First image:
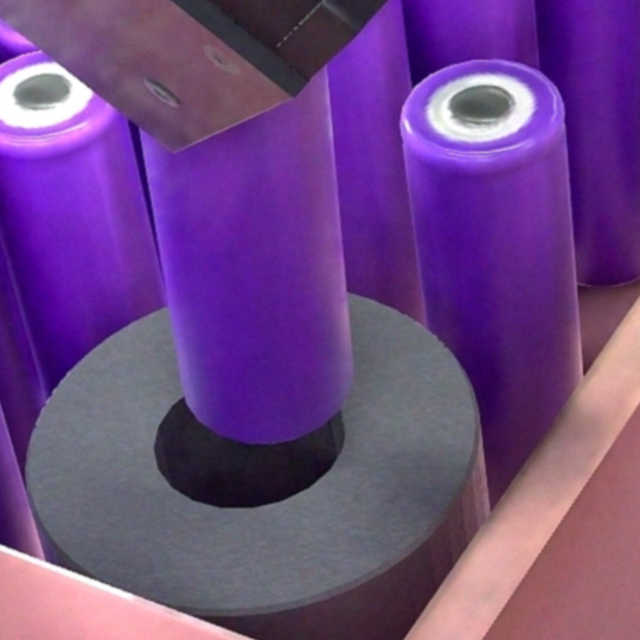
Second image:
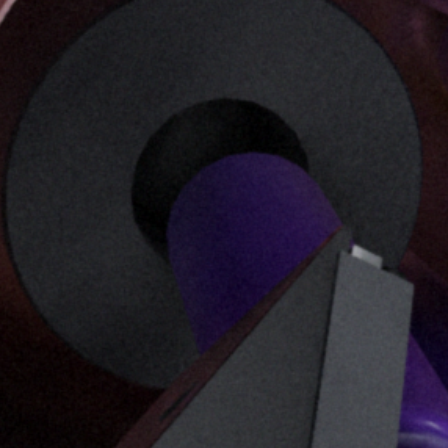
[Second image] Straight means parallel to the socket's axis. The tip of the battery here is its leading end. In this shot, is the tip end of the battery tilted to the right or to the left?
It's tilted to the right.

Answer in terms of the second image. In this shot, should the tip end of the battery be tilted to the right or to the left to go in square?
It should be tilted to the left.

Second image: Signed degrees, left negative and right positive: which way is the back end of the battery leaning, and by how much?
-6°

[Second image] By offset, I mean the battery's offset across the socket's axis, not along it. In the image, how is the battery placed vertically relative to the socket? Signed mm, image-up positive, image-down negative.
-3 mm

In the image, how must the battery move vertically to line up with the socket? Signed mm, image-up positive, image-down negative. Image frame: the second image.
+3 mm

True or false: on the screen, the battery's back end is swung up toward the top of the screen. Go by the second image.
False

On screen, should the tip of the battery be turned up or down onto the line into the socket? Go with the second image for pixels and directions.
down

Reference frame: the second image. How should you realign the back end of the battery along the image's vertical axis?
Tilt it up

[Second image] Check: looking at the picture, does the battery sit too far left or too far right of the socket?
Too far right

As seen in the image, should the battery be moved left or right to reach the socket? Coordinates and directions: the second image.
Left
